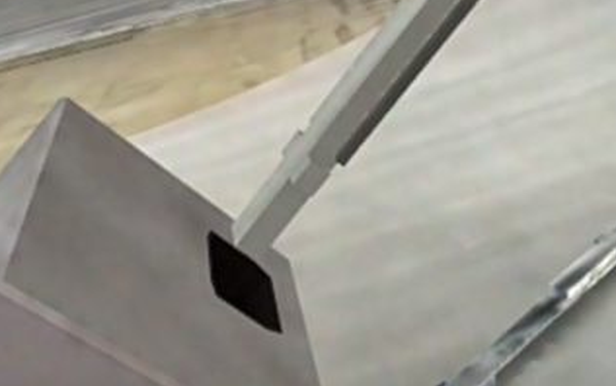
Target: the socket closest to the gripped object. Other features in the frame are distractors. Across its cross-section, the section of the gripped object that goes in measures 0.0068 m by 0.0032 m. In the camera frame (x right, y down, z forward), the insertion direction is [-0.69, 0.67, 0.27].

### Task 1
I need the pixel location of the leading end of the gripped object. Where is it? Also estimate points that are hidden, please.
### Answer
(245, 242)
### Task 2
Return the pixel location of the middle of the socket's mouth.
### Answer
(243, 281)
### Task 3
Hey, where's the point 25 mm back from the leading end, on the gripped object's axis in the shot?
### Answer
(419, 22)
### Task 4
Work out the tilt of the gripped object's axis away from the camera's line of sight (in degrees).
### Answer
67.7 degrees
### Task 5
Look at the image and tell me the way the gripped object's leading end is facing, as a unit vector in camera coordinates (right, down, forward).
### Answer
[-0.61, 0.72, 0.33]
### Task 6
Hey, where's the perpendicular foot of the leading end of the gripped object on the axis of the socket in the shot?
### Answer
(279, 244)
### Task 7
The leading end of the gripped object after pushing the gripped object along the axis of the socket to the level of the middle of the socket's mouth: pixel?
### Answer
(206, 283)
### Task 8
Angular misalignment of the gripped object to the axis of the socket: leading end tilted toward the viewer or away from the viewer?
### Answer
Away
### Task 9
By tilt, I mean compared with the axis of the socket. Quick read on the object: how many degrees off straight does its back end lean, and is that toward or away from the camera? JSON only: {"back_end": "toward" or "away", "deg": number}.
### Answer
{"back_end": "toward", "deg": 3.6}
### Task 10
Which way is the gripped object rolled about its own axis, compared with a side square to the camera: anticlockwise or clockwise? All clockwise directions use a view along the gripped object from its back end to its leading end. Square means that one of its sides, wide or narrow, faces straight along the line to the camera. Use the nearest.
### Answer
Anticlockwise
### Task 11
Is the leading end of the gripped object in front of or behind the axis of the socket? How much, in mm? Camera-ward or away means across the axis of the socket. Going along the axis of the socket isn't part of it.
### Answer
In front, 7.1 mm
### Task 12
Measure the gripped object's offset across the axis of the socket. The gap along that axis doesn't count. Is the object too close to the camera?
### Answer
Yes.
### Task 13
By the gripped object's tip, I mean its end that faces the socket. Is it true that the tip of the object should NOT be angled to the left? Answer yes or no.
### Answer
no
